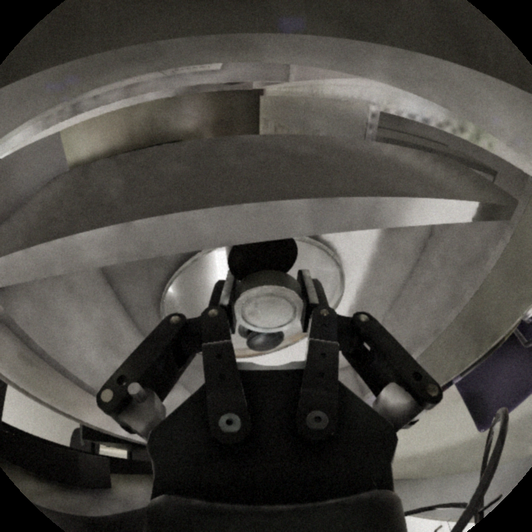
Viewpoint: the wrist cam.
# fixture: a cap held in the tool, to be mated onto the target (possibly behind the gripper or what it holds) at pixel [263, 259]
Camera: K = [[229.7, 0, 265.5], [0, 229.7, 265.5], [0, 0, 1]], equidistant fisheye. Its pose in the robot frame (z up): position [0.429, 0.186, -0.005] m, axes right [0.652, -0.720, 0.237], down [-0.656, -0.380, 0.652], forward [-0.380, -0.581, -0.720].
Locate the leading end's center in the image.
[268, 295]
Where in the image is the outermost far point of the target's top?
[271, 282]
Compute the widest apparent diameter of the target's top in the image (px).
72 px
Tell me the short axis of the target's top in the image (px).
54 px
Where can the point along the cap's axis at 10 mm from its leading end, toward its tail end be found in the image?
[268, 308]
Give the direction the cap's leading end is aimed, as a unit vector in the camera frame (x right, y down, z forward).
[-0.02, -0.63, 0.78]
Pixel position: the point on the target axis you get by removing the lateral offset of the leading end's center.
[267, 269]
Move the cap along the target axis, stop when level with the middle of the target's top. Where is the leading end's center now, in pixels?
[265, 285]
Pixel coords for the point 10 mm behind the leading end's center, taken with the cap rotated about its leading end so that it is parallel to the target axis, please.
[272, 308]
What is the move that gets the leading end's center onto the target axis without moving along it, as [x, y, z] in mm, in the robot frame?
[15.9, 15.4, 0.0]
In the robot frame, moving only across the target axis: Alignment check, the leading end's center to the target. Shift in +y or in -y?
+y
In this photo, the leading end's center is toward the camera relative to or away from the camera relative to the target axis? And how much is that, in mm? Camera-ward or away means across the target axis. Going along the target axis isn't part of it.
away, 21.6 mm
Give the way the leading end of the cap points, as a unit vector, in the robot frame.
[0.11, -0.20, -0.97]
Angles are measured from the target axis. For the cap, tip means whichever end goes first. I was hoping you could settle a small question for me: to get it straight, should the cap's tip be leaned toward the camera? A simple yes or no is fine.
Yes
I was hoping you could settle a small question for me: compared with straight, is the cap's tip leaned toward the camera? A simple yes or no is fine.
No
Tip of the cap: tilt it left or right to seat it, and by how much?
Left by 12°
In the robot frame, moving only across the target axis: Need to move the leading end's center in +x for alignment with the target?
yes
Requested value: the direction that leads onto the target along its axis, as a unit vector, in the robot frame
[0.00, 0.00, -1.00]
